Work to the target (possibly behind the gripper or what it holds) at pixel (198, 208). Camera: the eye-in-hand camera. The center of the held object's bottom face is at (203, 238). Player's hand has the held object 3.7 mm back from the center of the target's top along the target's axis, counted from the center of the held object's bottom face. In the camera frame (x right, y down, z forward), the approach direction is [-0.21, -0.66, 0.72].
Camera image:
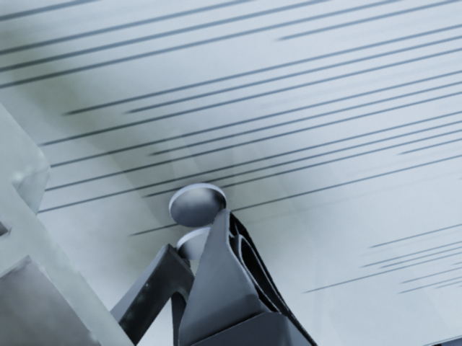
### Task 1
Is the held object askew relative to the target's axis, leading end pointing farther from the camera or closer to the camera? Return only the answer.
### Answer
closer

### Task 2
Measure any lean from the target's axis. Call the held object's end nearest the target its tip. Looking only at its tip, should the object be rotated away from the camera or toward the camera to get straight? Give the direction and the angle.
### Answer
Away from the camera, 12°
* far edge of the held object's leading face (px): (205, 250)
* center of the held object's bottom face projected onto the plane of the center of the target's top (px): (201, 230)
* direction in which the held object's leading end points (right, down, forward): [-0.27, -0.79, 0.55]
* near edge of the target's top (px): (194, 188)

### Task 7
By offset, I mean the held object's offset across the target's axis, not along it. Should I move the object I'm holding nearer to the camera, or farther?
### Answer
I should move it nearer.

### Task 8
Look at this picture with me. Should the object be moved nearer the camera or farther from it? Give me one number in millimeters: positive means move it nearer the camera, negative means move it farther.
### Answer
+12 mm
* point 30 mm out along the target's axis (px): (214, 278)
